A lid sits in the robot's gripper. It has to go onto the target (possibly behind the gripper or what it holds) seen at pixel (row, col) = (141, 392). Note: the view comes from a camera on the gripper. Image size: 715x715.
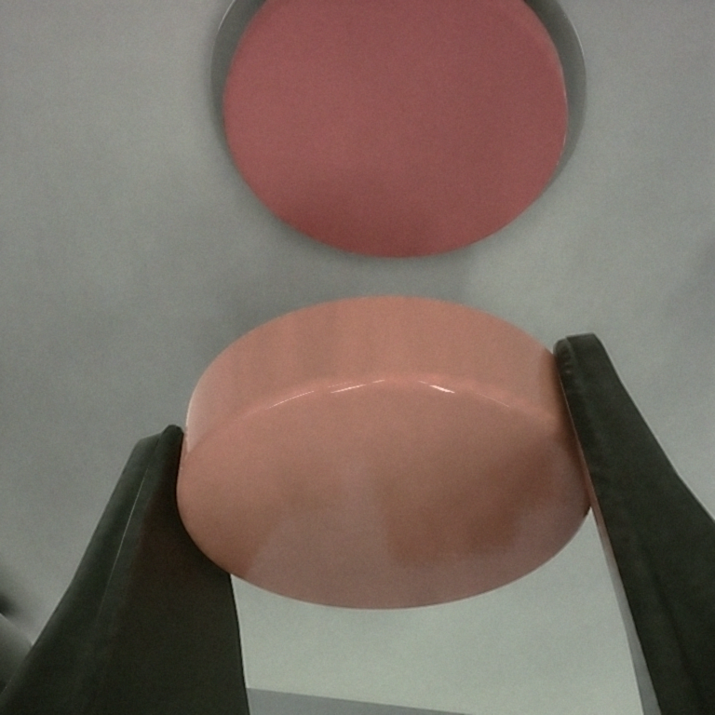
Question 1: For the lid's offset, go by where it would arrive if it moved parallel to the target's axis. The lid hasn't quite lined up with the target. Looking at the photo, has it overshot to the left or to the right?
It has overshot to the right.
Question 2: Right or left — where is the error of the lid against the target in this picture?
Right
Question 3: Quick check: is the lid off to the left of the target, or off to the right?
It's off to the right.
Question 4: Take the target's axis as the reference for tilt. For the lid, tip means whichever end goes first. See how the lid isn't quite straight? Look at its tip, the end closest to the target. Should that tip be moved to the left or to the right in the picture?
Right
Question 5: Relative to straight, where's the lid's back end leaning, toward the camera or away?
It's leaning toward the camera.
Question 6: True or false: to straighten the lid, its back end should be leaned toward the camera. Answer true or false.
false
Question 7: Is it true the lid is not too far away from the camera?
No
